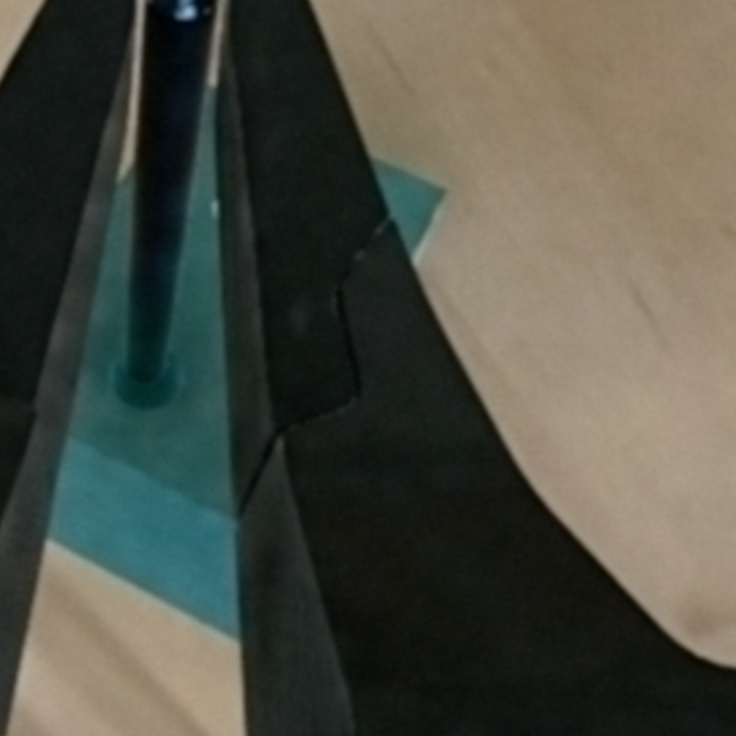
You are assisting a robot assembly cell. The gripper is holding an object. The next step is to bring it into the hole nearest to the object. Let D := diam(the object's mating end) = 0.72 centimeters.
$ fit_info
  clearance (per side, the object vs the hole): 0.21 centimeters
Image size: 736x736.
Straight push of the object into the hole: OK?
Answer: Yes. It's lined up and straight, so push it straight in.
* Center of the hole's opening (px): (146, 375)
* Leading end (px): (144, 369)
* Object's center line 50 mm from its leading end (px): (163, 181)
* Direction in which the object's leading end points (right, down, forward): [-0.10, 0.58, 0.81]
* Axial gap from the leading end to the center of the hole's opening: 3 mm
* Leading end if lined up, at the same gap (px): (147, 368)
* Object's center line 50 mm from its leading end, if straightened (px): (158, 176)
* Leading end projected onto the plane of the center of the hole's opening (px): (143, 377)
